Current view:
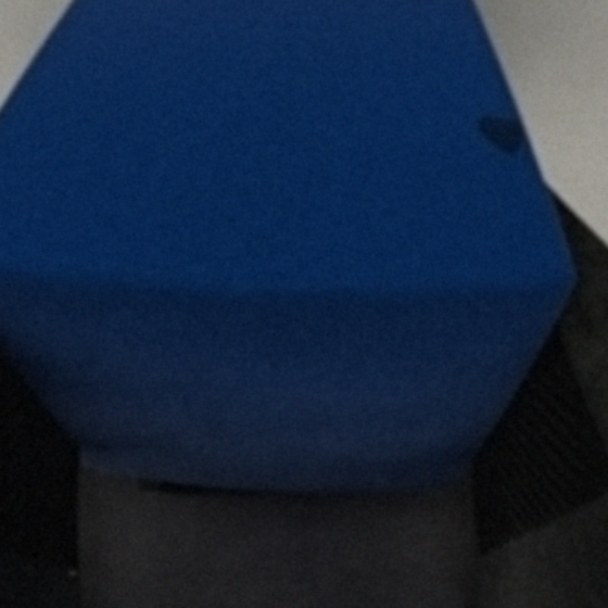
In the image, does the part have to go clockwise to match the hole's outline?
No.

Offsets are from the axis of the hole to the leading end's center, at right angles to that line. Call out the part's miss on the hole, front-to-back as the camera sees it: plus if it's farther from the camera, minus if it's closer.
-5 mm

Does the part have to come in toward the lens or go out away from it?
out

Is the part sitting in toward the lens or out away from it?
in

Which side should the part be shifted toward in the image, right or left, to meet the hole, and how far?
Right, 2 mm

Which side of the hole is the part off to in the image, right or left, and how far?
Left, 2 mm

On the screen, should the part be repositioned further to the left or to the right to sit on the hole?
It should be repositioned further to the right.

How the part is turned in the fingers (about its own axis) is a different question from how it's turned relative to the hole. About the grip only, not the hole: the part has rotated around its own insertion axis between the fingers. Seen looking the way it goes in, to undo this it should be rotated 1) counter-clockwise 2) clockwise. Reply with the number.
1

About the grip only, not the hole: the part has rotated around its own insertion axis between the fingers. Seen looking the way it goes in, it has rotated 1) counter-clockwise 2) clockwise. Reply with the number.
2

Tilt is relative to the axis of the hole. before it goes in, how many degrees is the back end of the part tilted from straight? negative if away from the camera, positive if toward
+6°

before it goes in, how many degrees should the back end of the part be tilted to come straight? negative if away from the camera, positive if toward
-6°

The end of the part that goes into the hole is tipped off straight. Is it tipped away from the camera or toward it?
away
